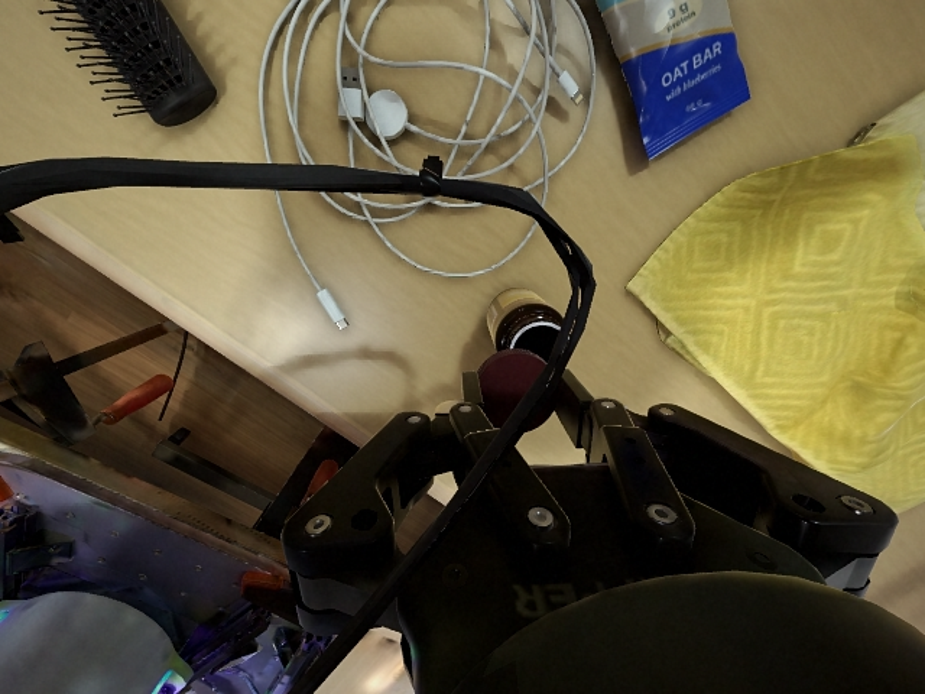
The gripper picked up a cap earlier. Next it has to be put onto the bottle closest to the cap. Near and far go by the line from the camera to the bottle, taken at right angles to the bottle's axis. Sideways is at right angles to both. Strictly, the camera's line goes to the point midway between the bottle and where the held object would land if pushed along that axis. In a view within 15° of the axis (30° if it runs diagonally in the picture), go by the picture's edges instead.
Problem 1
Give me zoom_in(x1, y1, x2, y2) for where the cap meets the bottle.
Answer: zoom_in(340, 250, 570, 480)
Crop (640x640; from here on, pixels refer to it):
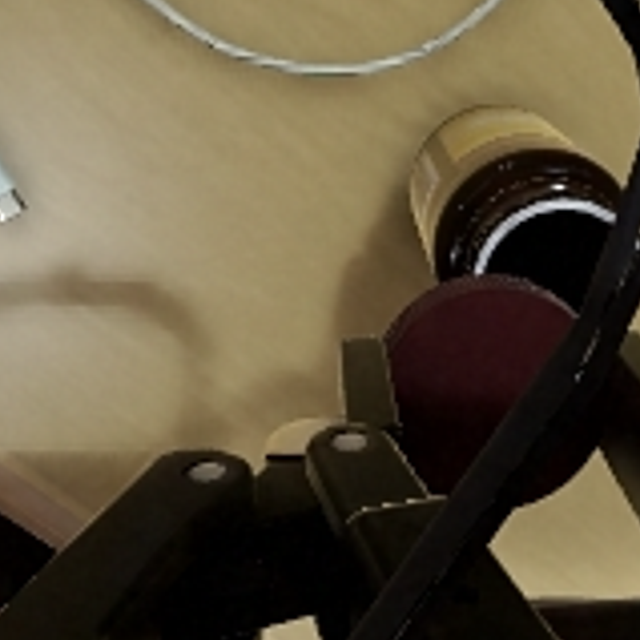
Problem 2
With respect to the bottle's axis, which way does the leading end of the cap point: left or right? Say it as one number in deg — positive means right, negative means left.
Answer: -4
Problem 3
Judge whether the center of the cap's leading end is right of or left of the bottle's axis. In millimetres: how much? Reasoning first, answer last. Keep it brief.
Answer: Leading end at (484, 383), bottle at (559, 284)
Gap along the axis ≈ 24.9 mm
Pushed straight on, it lands at (465, 331)
Its miss has a component of 105.1 px left
Scale that way ≈ 4.91 px/mm
Offset = 105.1 / 4.91 = 21.4 mm
Answer: left, 21.4 mm
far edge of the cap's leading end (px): (533, 475)
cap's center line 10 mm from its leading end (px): (494, 403)
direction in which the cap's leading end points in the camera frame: [-0.03, -0.21, 0.98]
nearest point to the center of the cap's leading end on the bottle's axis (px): (591, 331)
